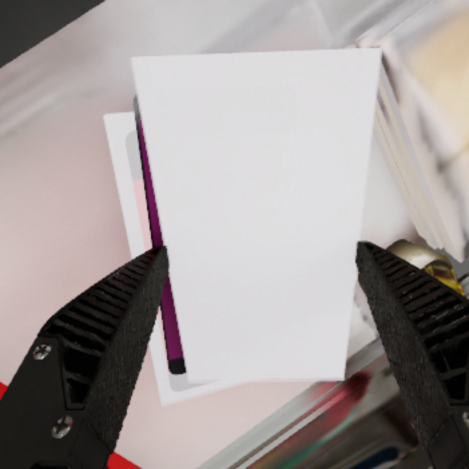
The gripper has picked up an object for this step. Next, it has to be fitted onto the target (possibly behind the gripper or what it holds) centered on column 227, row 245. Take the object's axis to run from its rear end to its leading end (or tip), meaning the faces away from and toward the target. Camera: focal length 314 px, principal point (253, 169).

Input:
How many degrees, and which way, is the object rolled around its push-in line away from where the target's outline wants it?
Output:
1.6° counterclockwise.

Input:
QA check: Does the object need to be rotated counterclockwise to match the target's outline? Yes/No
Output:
No

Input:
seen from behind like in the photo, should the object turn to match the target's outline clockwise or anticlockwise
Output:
clockwise

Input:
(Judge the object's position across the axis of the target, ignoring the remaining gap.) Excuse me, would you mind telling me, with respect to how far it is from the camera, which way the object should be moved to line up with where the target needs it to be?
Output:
Farther from the camera

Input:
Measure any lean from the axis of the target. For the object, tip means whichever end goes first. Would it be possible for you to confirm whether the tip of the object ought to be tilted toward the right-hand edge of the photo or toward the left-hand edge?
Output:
It ought to be tilted toward the left-hand edge.

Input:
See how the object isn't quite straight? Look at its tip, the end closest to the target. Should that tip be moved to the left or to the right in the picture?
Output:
Left

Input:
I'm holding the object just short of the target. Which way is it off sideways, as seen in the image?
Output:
Right.

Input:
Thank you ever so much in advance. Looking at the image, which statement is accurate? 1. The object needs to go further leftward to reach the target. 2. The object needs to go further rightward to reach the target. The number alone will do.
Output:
1
